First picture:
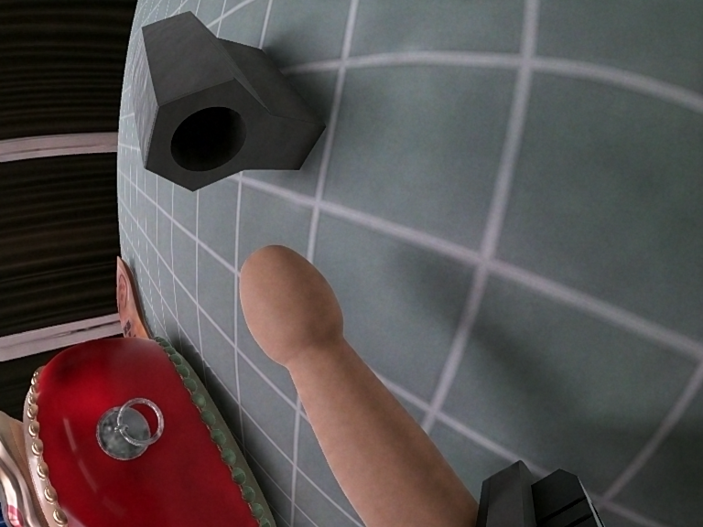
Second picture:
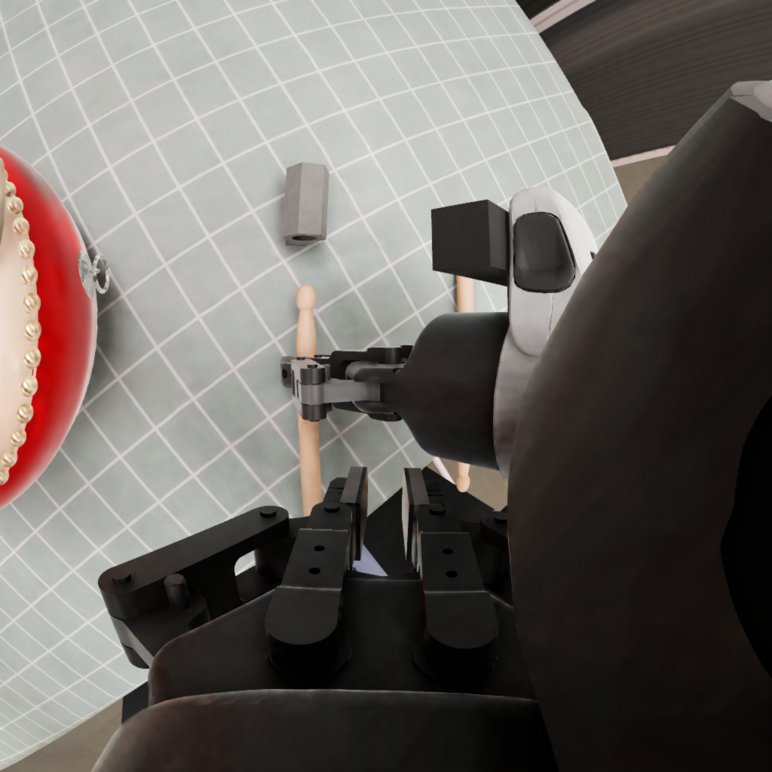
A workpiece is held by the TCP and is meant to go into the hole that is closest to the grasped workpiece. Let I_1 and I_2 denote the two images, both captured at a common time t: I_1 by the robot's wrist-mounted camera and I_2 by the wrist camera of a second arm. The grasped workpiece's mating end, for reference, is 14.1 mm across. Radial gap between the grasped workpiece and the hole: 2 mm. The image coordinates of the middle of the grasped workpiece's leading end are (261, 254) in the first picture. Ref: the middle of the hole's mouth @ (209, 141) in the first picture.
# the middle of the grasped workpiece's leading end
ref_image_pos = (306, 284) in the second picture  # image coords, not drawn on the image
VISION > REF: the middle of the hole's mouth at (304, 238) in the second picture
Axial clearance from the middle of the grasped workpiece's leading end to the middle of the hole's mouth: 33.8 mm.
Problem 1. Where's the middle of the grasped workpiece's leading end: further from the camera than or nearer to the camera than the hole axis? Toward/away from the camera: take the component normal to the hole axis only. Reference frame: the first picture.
Nearer
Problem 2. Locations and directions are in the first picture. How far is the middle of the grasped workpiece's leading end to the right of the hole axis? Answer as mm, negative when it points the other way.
0
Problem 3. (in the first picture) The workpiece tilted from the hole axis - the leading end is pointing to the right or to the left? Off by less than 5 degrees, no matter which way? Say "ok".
ok
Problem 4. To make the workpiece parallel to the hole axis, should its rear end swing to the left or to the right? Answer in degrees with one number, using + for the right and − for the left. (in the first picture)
-1
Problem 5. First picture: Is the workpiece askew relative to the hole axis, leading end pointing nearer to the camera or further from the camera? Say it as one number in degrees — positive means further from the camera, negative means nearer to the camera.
1
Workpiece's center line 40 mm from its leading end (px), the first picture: (396, 478)
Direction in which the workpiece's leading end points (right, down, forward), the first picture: [-0.52, -0.78, 0.33]
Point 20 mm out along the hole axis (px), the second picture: (303, 265)
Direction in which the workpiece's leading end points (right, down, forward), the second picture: [0.01, -0.99, -0.17]
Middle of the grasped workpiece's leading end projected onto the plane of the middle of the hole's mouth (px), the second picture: (307, 237)
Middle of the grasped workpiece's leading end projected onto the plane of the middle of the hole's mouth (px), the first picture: (204, 134)
